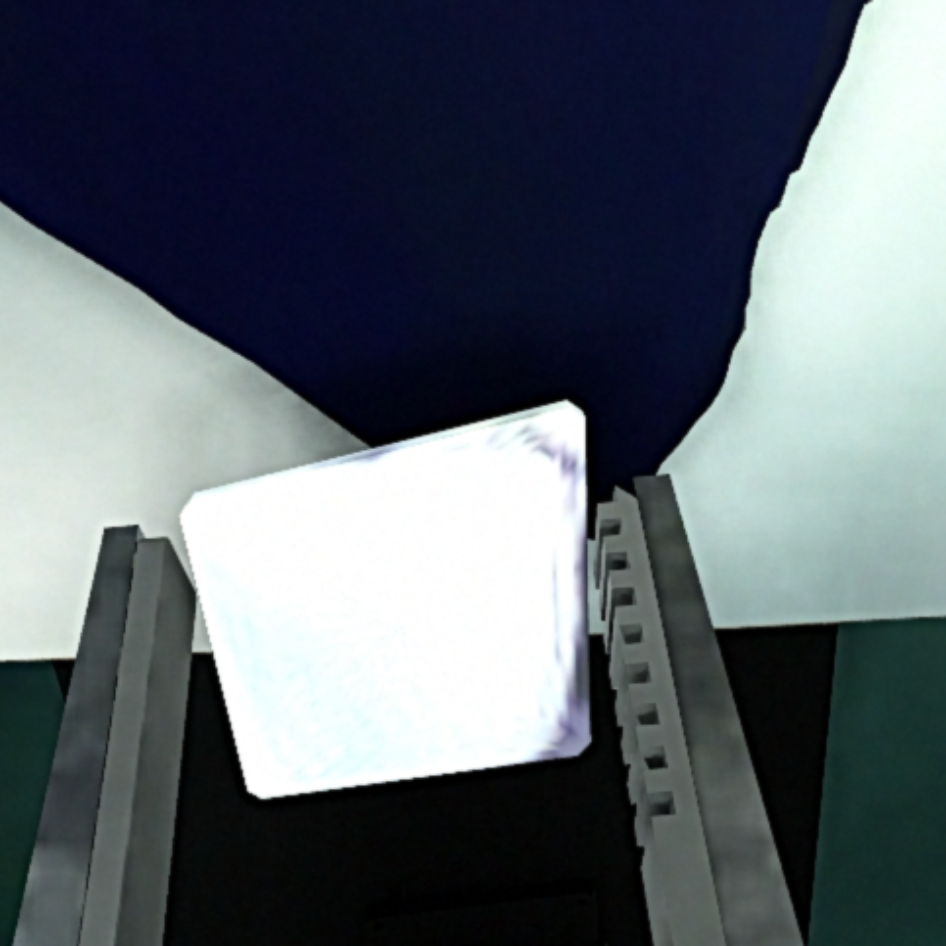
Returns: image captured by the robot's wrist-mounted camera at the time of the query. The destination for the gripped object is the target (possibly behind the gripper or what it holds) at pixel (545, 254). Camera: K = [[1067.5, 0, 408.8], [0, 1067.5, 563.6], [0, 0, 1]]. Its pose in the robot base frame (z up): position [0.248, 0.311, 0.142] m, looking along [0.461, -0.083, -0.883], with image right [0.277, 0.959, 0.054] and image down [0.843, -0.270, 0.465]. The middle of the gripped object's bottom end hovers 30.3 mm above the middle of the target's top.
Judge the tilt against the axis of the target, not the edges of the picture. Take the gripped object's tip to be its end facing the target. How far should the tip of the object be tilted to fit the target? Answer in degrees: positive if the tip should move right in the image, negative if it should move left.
-3°
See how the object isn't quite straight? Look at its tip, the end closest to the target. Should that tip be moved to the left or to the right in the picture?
Left
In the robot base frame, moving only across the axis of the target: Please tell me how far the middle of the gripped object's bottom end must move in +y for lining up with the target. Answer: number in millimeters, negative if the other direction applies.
27.1
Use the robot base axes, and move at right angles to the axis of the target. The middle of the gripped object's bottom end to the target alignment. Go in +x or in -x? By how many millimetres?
25.2 mm -x
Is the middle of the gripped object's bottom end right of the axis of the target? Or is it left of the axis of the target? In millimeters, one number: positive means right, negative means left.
-28.0
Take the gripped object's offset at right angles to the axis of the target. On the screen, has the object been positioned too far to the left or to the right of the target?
It has been positioned too far to the left.
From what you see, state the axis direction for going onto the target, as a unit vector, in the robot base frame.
[0.00, 0.00, -1.00]
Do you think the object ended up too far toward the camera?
No
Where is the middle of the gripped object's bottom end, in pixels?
[401, 608]
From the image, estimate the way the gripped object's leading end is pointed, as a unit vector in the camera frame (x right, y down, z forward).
[0.00, -0.44, 0.90]
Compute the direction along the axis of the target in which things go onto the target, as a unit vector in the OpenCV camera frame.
[-0.05, -0.47, 0.88]
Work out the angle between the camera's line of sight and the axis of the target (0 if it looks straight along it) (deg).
15
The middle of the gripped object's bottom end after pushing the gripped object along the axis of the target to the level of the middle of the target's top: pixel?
[391, 495]
